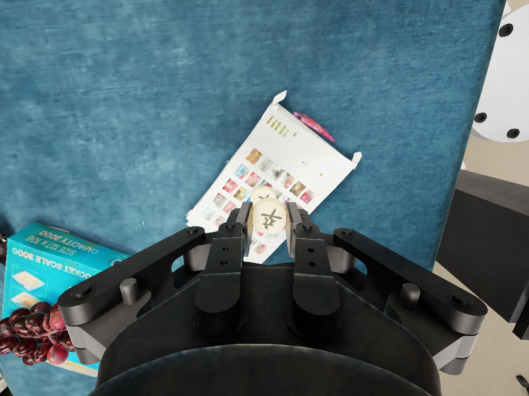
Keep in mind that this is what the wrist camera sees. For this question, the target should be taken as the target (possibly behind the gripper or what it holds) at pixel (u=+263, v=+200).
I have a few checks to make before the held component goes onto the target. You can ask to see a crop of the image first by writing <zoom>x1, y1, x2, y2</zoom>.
<zoom>210, 150, 310, 250</zoom>
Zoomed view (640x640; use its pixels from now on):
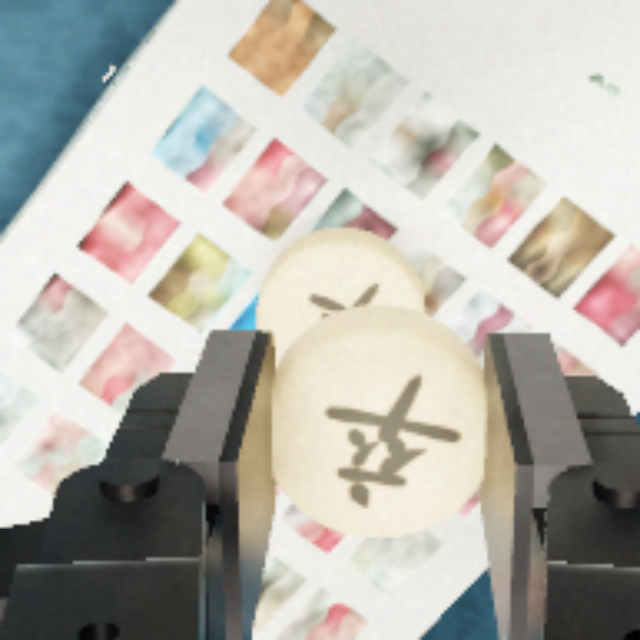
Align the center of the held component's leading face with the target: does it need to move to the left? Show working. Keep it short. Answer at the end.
Leading end at (379, 404), target at (340, 324)
Gap along the axis ≈ 49.4 mm
Pushed straight on, it lands at (382, 273)
Its miss has a component of 38.5 px to the right
Scale that way ≈ 6.76 px/mm
Offset = 38.5 / 6.76 = 5.7 mm
=> yes
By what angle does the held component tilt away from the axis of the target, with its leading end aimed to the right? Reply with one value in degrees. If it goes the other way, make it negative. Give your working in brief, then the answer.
Leading end at (379, 404)
10 mm back along its center line: (378, 440)
If it were straight, that would be at (378, 440)
The difference has a component of 0.3 px to the right
At about 9.23 px/mm, that's 0.3 / 9.23 = 0.0 mm
Its tail end leans asin(0.0 / 10) = 0° that way
=> 0
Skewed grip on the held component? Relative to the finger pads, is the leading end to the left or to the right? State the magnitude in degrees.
0 degrees
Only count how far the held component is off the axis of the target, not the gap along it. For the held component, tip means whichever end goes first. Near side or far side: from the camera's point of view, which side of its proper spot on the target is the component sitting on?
Near side
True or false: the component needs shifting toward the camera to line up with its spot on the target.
False
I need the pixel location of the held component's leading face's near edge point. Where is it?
(386, 300)
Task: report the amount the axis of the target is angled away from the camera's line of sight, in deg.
20
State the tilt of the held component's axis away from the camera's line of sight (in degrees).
24
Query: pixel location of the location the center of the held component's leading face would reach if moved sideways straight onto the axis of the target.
(325, 466)
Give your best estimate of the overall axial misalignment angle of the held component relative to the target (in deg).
1
